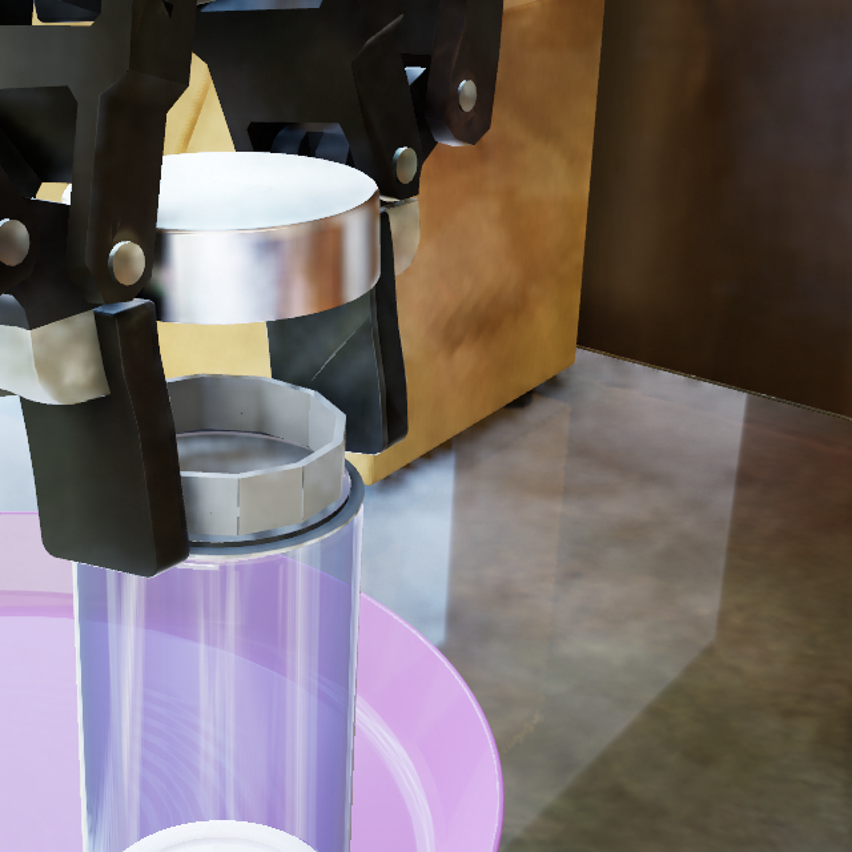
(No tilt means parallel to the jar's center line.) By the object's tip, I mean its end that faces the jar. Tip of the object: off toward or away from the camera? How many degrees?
Toward, 2°
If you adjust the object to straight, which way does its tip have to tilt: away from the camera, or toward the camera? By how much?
Away from the camera, 2 degrees
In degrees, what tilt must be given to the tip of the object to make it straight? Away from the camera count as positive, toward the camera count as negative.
+2°
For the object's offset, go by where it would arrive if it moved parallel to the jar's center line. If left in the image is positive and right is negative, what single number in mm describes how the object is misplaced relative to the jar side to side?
-1 mm
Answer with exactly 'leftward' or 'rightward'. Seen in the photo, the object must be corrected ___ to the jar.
leftward
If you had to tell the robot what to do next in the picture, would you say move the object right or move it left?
I'd say move it left.
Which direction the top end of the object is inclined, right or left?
It is inclined to the left.
